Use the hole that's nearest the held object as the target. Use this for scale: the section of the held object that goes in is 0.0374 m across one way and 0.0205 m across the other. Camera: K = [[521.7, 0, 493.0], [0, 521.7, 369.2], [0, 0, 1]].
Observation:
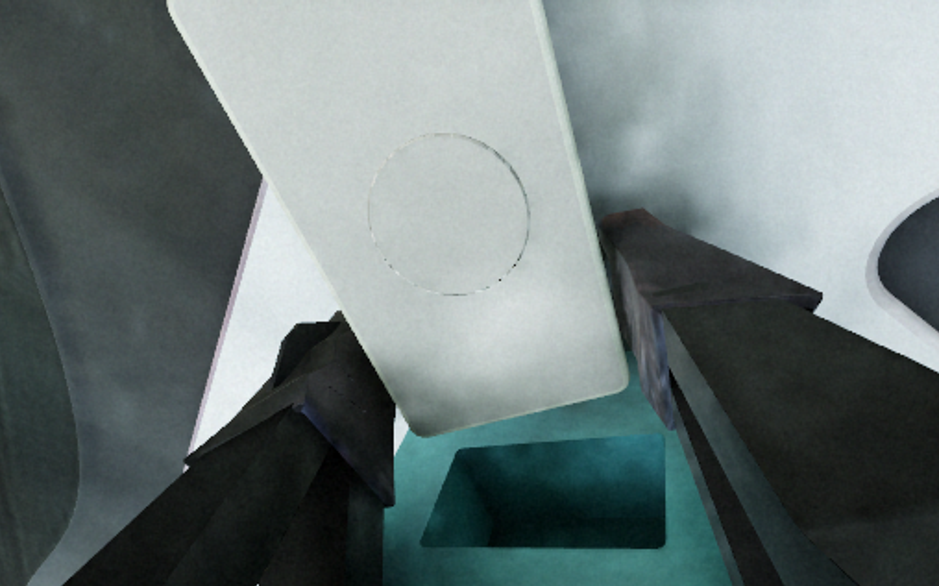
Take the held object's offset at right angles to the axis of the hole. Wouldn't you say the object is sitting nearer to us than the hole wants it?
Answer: No
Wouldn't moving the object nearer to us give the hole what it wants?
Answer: Yes
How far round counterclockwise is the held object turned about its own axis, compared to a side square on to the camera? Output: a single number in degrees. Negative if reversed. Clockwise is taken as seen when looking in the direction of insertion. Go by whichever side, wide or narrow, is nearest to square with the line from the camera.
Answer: -14
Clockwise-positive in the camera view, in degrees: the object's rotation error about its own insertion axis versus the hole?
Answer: -11°
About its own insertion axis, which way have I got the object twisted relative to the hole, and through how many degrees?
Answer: Counterclockwise, through 11 degrees.
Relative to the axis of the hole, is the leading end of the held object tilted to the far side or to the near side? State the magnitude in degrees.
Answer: 1 deg to the near side
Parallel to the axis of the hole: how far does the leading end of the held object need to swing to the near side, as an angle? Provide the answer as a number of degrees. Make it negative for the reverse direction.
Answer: -1
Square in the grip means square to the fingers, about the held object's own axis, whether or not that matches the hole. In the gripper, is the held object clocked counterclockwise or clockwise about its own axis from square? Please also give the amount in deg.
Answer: 1 deg clockwise
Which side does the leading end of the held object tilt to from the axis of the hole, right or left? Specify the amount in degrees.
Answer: 1 deg right
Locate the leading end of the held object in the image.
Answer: (520, 382)
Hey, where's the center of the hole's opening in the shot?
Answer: (542, 489)
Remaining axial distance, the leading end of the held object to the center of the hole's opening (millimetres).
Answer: 12.8 mm
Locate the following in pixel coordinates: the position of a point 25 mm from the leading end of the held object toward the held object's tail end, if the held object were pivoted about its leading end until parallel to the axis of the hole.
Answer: (470, 254)
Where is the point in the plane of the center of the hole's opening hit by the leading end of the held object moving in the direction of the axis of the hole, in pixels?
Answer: (541, 434)
